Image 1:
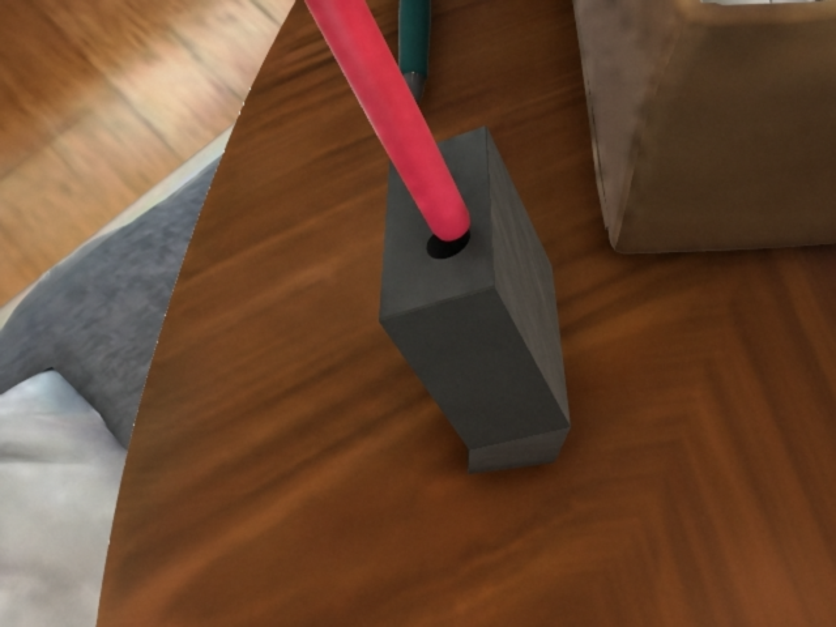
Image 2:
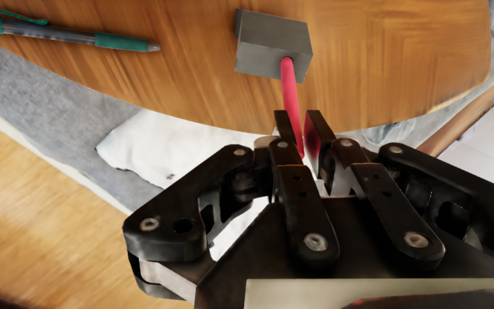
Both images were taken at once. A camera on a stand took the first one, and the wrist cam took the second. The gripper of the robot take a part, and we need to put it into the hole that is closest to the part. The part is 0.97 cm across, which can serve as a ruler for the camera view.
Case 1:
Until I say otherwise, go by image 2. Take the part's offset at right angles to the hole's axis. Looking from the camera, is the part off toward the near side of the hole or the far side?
Near side
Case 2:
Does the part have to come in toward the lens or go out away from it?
out
